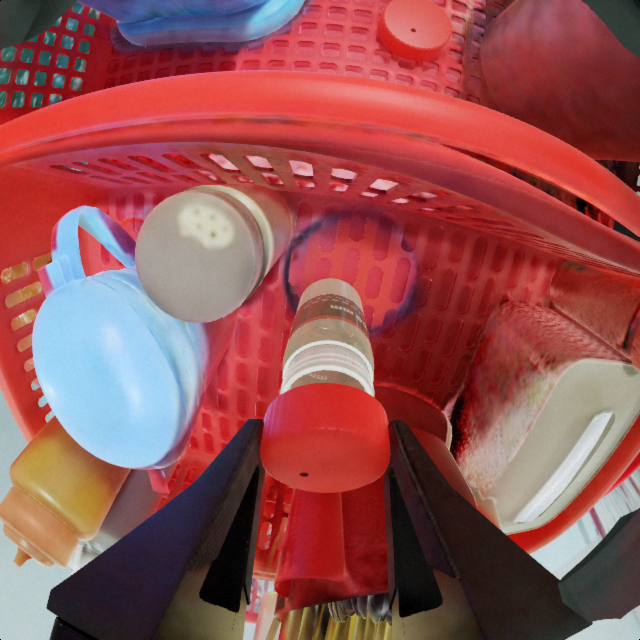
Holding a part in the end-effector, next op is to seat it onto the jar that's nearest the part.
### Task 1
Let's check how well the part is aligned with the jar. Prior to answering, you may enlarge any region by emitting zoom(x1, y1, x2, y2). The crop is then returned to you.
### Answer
zoom(190, 340, 370, 520)
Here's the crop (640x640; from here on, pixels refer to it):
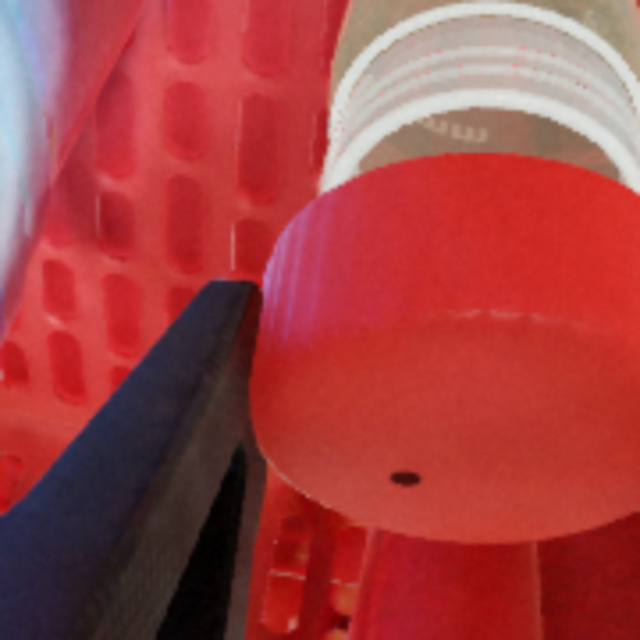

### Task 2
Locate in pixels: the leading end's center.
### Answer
[483, 305]

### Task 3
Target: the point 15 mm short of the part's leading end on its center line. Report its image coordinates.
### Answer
[480, 434]

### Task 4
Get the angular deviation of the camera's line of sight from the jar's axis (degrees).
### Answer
40°

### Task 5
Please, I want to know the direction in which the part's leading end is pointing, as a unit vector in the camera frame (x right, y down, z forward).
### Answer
[0.03, -0.54, 0.84]

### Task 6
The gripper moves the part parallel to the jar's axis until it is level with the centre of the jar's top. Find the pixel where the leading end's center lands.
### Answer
[485, 250]

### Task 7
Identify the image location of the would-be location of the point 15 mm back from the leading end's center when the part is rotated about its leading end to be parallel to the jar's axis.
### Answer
[478, 419]

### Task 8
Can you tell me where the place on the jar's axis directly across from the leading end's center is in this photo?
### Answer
[484, 288]

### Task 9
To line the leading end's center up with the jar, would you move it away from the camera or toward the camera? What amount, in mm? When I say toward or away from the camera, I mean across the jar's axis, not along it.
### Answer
Toward, 2 mm

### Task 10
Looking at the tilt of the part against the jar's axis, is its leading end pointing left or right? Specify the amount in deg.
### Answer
Left, 1°

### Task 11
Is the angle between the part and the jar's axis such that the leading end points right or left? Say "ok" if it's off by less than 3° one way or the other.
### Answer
ok

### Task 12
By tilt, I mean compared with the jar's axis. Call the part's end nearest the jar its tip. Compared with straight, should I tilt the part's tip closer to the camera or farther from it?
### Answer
Farther from the camera.
